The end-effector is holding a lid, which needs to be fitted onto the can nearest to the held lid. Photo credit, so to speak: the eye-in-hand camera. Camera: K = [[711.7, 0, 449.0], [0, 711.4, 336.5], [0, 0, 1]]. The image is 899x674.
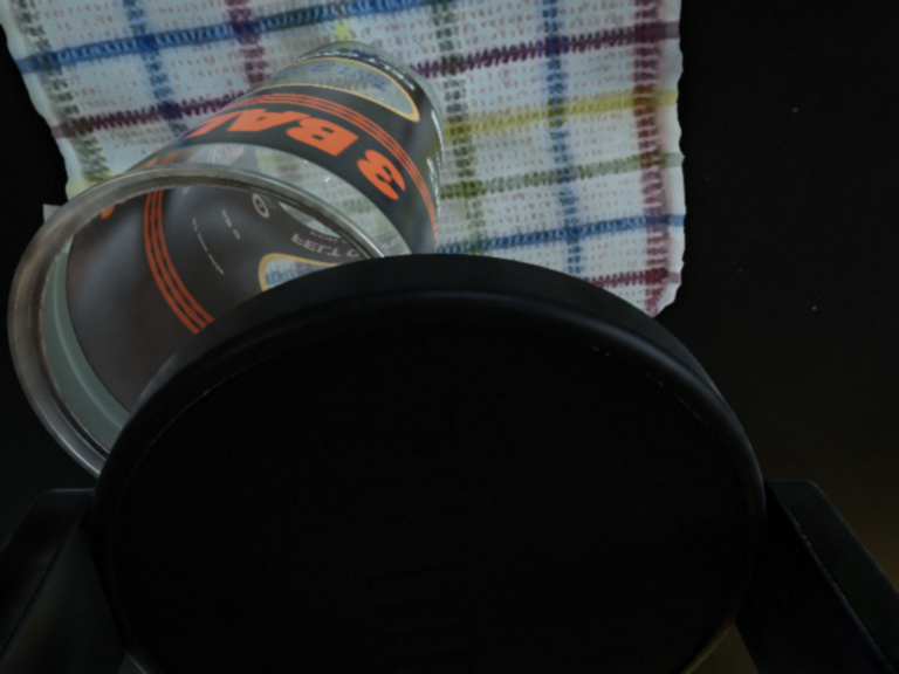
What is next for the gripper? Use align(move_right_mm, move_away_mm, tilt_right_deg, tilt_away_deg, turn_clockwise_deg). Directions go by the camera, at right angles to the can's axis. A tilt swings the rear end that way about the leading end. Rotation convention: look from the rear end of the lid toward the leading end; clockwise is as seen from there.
align(-36.7, 12.7, -4, -1, 0)
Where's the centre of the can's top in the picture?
(222, 374)
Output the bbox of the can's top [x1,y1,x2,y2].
[8, 165, 432, 532]
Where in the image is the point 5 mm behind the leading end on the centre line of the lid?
(434, 563)
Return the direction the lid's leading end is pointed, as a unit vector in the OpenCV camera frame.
[-0.06, -0.51, 0.86]
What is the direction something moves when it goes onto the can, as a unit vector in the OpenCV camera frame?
[0.01, -0.47, 0.88]
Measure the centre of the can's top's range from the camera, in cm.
13.4 cm
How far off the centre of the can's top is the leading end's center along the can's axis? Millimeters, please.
39.8 mm
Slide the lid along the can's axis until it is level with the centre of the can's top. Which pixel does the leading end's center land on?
(439, 372)
